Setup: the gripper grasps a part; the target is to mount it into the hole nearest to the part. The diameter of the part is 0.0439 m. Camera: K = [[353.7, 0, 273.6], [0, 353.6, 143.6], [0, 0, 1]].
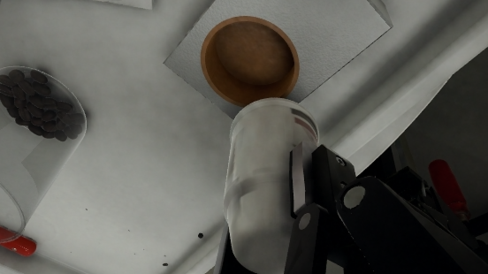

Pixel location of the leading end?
(274, 135)
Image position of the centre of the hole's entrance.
(249, 66)
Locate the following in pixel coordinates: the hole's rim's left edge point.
(205, 53)
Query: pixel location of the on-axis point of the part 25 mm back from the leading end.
(274, 168)
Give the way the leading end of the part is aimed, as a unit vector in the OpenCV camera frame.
[0.00, -0.58, 0.81]
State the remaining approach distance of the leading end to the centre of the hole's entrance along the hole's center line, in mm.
19.1 mm
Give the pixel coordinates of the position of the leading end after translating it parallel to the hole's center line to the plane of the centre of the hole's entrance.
(278, 114)
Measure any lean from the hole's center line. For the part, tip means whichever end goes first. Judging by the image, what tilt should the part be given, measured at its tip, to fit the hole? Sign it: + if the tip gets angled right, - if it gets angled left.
6°
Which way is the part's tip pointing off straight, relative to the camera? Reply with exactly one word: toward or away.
away
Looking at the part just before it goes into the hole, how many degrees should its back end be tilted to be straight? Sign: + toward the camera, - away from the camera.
-5°
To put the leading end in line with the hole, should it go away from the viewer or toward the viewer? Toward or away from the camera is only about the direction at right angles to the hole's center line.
toward
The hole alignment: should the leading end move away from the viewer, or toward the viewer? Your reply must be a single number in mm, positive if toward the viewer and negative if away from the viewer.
22.8
